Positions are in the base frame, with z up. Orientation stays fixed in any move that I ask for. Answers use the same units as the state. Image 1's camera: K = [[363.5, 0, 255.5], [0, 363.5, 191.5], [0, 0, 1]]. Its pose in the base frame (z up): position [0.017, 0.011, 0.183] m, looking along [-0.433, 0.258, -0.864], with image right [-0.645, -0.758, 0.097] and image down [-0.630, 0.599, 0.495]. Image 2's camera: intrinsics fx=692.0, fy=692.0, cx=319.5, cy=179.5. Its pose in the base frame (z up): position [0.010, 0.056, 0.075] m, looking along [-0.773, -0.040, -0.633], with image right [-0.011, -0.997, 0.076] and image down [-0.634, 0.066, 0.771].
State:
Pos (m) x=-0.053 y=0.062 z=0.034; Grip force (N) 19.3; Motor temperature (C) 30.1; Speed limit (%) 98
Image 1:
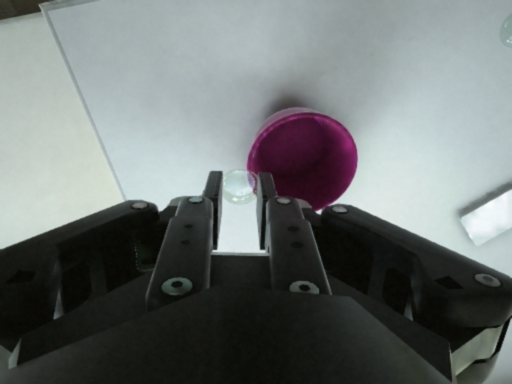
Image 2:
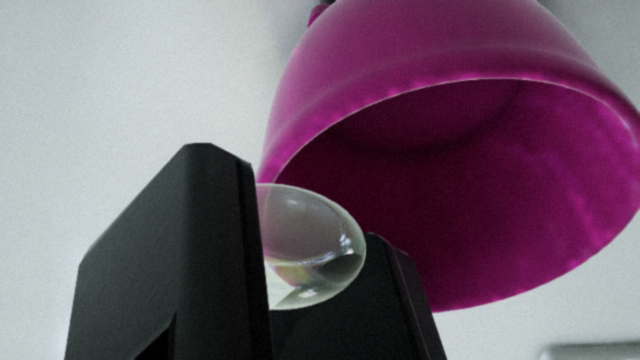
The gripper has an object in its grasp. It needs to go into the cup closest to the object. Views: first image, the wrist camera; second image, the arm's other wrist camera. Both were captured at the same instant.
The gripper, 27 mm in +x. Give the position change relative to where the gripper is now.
x=0.027 y=0.000 z=0.000
